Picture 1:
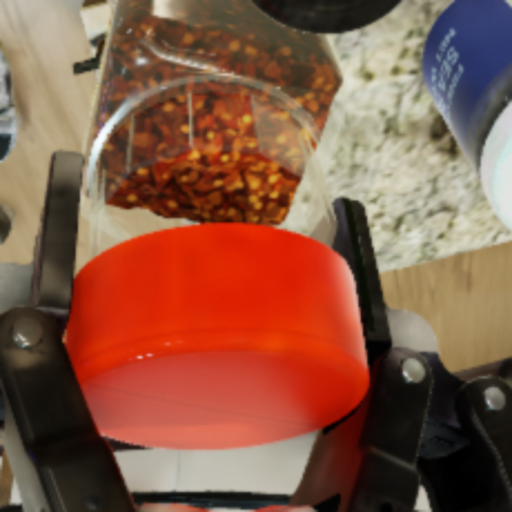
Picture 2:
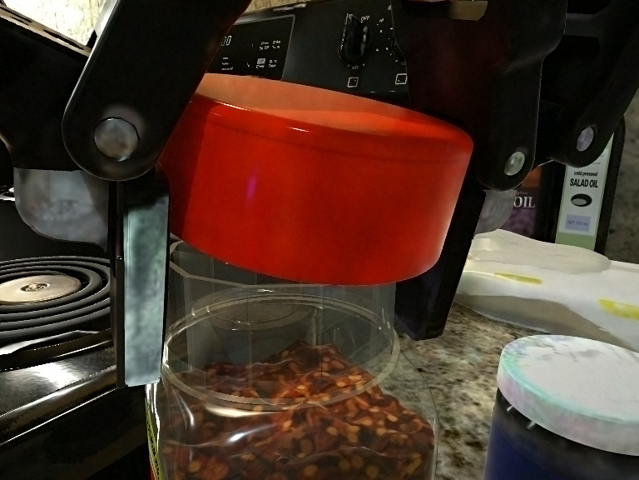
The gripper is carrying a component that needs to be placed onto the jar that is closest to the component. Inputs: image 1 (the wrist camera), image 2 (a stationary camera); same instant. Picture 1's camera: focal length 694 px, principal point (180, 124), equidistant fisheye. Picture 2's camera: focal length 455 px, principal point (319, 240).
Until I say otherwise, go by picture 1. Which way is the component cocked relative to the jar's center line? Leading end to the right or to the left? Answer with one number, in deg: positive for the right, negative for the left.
0

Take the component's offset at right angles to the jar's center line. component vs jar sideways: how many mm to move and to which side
0.7 mm, right

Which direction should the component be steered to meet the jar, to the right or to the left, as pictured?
It should be steered to the right.

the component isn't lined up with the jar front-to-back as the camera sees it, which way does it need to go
forward, toward the camera

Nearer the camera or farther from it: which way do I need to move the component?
Nearer the camera.

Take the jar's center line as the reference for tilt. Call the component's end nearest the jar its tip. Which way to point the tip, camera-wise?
Away from the camera.

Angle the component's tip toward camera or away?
away
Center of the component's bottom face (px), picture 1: (211, 304)
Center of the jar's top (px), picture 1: (212, 245)
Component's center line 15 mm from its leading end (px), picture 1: (214, 374)
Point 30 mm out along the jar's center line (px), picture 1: (218, 365)
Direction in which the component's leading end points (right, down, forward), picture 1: [-0.02, -0.72, 0.69]
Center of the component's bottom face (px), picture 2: (302, 214)
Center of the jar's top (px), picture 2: (281, 249)
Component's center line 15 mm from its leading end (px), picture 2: (316, 141)
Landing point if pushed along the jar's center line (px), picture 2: (302, 257)
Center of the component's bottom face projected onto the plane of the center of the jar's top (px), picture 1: (210, 272)
